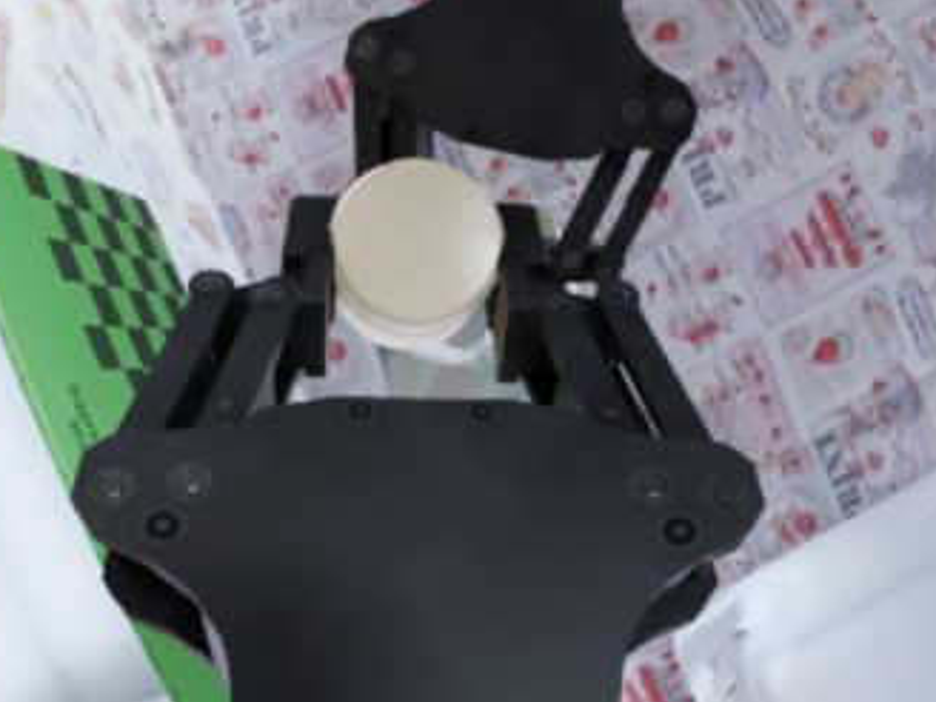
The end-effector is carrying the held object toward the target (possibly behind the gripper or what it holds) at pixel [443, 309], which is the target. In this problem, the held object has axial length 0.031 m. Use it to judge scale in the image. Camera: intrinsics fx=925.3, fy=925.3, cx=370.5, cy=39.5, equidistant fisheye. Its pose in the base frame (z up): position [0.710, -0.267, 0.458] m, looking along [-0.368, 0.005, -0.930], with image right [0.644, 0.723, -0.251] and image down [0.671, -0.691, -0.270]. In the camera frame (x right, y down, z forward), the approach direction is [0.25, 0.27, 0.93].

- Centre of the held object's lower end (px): (407, 277)
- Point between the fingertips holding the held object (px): (412, 222)
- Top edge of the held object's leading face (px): (406, 206)
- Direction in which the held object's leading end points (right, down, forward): [-0.02, 0.45, 0.89]
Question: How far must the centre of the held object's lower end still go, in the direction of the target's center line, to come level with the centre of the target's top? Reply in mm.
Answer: Unclear from nearly end-on: probably 3 to 24 mm. A look from the side would help.
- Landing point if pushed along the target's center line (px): (420, 278)
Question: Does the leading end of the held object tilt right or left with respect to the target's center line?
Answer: Left
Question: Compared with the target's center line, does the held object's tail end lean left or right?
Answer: Right
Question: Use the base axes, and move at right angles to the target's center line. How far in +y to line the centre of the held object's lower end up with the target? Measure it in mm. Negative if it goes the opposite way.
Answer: -0.9
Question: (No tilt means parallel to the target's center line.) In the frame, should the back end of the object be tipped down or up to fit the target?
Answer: down
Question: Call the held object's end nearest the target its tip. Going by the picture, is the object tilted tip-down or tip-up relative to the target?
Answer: tip-down
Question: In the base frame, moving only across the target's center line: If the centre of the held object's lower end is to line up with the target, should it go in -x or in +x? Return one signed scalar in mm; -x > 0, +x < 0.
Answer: -8.3
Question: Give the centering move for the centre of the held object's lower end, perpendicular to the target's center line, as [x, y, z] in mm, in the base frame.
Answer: [8.3, -0.9, 0.0]
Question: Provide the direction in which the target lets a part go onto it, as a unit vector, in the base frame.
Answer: [0.00, 0.00, -1.00]
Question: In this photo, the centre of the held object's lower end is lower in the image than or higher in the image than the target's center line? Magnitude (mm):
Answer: Higher, 6.8 mm
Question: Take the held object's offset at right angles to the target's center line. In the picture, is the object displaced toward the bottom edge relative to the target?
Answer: No
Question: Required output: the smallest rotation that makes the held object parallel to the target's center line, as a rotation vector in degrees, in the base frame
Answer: [19, -2, 0]
